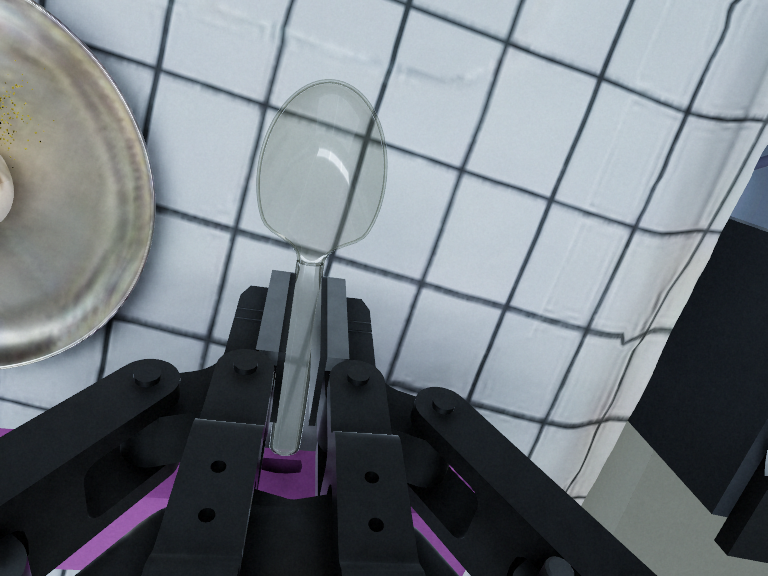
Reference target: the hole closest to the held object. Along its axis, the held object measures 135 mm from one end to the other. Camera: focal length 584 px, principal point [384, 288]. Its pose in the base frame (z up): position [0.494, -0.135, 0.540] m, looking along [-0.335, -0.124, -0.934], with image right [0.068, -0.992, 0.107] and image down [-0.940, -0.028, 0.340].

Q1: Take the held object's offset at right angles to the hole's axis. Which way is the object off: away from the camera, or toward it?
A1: away
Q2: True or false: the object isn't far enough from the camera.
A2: False
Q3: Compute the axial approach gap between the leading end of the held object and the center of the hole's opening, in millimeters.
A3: 3 mm
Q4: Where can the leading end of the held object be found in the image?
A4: [283, 455]
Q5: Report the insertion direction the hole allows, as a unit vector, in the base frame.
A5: [-0.95, 0.09, -0.30]
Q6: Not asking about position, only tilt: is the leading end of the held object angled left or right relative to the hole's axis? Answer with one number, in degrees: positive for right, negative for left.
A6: 0.2
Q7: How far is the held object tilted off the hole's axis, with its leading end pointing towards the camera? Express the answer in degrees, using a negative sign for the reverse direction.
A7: -0.7
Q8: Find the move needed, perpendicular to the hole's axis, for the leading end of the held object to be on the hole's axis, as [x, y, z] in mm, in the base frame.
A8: [-0.6, 0.4, 2.1]
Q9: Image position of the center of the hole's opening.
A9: [281, 466]
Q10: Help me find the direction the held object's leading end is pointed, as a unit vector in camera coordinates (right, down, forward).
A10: [-0.18, 0.78, 0.60]
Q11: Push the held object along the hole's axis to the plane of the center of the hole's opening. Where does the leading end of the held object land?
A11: [282, 460]
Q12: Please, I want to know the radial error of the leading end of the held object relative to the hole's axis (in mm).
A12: 2 mm
